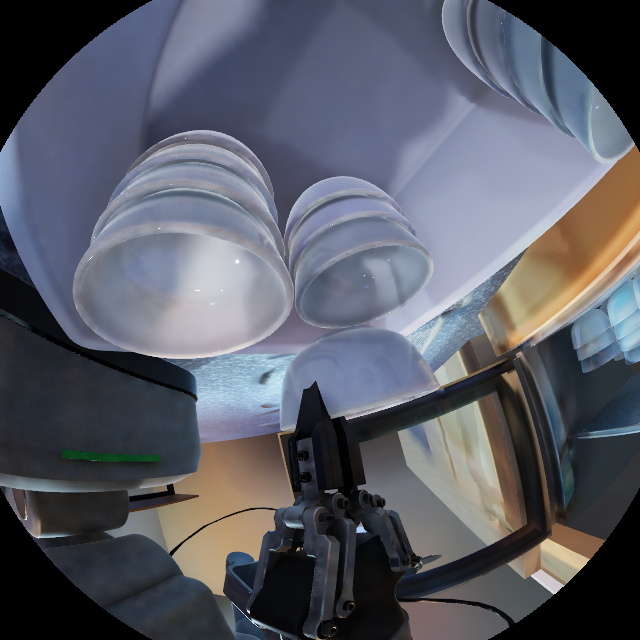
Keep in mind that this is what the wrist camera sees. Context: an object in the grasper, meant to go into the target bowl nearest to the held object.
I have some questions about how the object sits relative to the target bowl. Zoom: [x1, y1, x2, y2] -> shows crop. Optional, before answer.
[200, 200, 500, 500]
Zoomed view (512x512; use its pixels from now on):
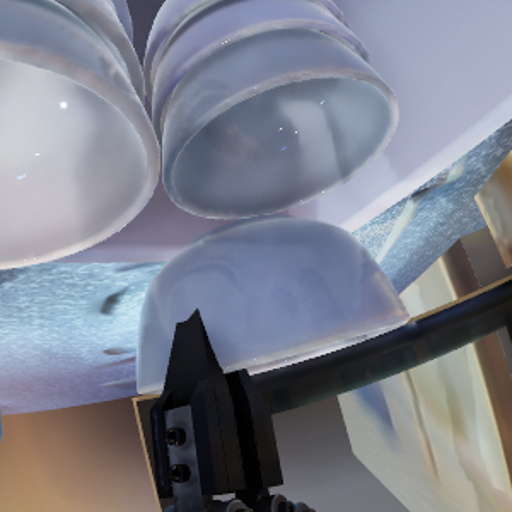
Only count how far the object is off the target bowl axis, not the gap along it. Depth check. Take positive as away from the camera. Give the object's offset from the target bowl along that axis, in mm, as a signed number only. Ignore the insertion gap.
+5.9
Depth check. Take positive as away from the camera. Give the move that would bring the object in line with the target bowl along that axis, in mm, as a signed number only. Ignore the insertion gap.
-5.9
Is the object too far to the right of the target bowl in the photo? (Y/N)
N
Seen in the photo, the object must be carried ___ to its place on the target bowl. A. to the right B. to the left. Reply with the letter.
A
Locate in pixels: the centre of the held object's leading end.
(243, 242)
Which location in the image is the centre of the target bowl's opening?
(287, 160)
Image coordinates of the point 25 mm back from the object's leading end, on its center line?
(258, 296)
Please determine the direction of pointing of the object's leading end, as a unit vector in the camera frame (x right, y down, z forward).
[-0.22, -0.88, 0.42]
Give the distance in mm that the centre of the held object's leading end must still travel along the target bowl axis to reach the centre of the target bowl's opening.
28.7 mm
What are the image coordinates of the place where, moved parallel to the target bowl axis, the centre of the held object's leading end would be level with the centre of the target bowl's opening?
(227, 187)
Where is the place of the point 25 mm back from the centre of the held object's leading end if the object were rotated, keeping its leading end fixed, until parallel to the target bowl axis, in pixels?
(258, 296)
